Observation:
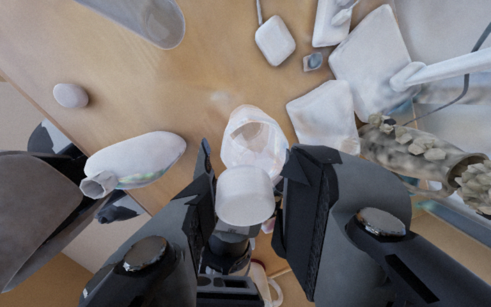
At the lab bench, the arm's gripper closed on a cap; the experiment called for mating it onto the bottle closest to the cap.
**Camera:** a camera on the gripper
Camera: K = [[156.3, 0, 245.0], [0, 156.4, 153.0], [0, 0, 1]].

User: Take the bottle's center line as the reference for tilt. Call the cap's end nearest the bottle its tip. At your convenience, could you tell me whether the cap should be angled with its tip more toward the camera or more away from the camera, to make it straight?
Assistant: Away

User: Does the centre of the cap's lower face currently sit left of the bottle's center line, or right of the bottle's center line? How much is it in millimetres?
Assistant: left, 13.3 mm

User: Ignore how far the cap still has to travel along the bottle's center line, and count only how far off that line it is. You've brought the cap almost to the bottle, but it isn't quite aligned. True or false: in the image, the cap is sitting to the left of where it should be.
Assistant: True

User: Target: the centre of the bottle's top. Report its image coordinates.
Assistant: (264, 173)

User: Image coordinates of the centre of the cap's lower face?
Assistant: (244, 184)

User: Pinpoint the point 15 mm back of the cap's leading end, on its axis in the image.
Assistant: (245, 207)

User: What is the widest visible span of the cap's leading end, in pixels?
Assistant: 54 px

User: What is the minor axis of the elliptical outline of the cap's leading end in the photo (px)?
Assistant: 36 px

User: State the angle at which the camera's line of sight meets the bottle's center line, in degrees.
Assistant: 29 degrees

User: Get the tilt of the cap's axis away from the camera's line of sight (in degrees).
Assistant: 48 degrees

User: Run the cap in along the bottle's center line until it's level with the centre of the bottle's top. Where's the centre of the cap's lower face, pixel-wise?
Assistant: (243, 174)
